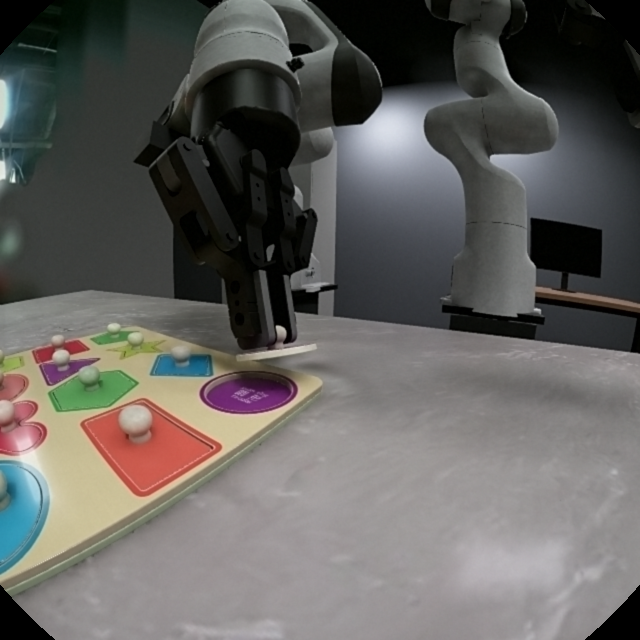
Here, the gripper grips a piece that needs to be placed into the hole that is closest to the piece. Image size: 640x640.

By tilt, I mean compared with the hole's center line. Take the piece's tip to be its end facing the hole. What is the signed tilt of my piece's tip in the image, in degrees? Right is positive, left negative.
7°

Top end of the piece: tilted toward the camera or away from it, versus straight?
Away

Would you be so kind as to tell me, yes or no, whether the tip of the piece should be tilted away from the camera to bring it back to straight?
Yes

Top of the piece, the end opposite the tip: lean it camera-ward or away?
Camera-ward

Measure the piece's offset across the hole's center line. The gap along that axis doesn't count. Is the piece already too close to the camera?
No

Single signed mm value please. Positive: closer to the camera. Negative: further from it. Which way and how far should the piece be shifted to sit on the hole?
12.9

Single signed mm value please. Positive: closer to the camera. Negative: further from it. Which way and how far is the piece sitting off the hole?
-12.9

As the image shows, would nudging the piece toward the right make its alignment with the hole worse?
Yes

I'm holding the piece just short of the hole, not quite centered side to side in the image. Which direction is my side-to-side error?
Rightward.

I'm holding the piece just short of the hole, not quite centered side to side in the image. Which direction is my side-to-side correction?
Leftward.
